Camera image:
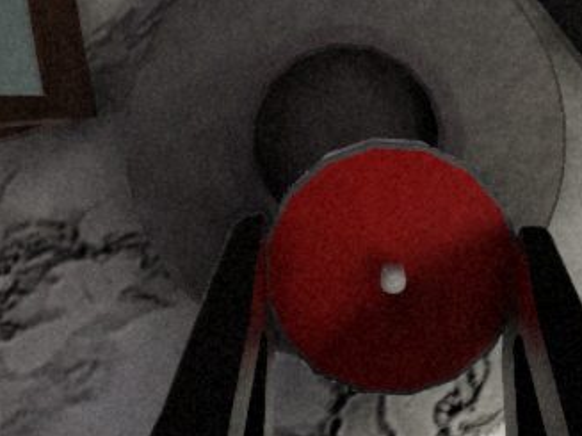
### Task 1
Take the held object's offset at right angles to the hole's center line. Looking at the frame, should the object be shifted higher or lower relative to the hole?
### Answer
Higher
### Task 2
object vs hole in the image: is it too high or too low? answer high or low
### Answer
low
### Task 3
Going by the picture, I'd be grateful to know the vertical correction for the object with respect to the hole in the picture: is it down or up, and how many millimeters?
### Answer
Up, 16.9 mm
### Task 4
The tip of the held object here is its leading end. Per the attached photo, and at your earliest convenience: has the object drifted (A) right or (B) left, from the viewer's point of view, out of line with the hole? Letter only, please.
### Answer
A
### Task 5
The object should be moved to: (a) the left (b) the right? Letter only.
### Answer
a
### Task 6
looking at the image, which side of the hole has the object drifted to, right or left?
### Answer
right
